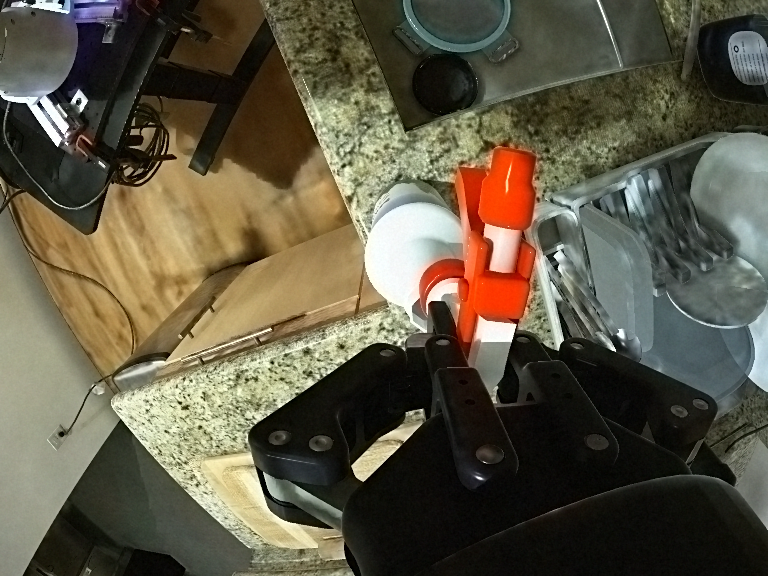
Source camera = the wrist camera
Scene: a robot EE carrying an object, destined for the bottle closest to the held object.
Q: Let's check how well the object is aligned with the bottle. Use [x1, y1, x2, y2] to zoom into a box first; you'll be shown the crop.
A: [330, 210, 530, 410]
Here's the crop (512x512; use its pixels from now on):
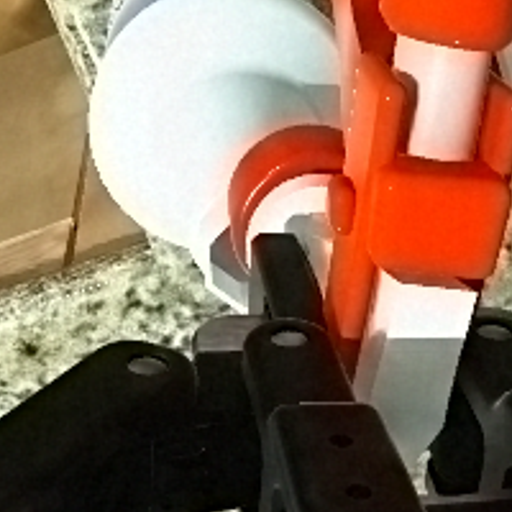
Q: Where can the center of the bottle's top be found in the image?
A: [262, 260]
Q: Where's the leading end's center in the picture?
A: [306, 199]
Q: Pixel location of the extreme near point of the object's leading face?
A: [286, 127]
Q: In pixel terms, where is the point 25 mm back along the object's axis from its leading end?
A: [325, 256]
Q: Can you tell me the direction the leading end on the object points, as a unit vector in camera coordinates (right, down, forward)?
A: [0.01, -0.42, 0.91]
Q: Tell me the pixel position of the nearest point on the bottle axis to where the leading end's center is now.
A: [265, 271]
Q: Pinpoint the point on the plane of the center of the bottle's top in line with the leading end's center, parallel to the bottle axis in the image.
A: [302, 189]
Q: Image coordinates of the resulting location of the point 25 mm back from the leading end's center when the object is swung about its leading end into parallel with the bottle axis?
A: [326, 254]
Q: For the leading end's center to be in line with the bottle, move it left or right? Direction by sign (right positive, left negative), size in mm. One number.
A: -12
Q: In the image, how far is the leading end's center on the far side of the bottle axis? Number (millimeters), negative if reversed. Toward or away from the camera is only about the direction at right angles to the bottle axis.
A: -14
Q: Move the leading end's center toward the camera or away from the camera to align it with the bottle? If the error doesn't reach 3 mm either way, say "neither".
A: away
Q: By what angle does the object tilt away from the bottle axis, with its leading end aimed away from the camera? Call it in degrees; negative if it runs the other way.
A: -1
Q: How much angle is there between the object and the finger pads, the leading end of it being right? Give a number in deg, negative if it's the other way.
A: 1
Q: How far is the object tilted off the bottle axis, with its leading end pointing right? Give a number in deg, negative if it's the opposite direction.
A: 1
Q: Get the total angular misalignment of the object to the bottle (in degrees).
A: 1
